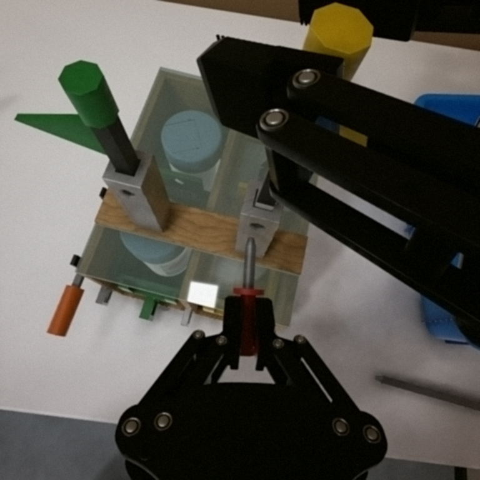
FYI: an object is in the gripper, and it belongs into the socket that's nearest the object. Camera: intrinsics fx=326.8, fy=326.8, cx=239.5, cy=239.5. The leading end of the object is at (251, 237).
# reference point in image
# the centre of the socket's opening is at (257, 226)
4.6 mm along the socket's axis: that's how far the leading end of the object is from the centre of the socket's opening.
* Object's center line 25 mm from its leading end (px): (248, 284)
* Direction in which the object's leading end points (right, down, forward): [0.06, -0.99, 0.14]
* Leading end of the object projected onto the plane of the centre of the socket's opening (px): (253, 229)
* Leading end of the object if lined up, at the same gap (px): (255, 234)

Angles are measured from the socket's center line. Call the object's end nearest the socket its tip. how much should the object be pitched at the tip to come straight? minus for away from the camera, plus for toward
-10°

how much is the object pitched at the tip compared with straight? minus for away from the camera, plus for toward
+10°

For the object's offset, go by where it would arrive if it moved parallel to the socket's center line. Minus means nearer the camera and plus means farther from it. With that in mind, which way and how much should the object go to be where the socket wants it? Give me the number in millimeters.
-6 mm

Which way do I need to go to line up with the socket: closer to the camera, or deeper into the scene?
Closer to the camera.

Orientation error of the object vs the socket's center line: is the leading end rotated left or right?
Left

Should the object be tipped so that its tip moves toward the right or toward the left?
Its tip should move toward the right.
